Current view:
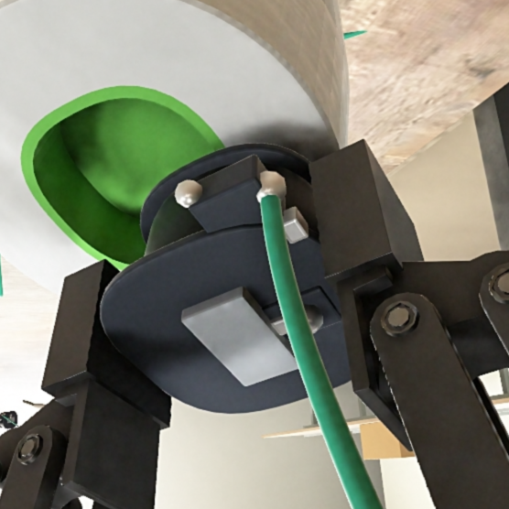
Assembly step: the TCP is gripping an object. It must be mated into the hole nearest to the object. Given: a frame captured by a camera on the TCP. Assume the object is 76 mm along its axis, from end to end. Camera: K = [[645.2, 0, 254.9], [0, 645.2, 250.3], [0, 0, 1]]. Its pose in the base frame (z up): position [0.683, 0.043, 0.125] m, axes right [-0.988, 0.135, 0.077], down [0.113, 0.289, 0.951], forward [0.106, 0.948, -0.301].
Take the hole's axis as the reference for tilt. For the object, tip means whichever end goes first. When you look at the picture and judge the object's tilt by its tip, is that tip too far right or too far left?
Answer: The tip is too far left.
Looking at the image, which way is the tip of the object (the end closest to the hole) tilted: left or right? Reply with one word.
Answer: left
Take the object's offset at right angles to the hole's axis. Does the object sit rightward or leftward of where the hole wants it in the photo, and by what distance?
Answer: Rightward, 18.9 mm
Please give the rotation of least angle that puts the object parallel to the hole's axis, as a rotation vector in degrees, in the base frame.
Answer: [1, 6, 3]
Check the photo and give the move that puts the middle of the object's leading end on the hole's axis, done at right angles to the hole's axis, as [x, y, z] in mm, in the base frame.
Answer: [18.7, -2.7, -4.4]
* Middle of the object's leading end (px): (247, 230)
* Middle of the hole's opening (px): (137, 191)
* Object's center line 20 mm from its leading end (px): (244, 325)
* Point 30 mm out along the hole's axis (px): (78, 326)
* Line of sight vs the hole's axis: 41 degrees
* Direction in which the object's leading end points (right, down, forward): [0.01, -0.67, 0.74]
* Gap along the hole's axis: 5.8 mm
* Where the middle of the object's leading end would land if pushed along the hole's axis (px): (251, 208)
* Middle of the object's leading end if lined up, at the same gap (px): (127, 212)
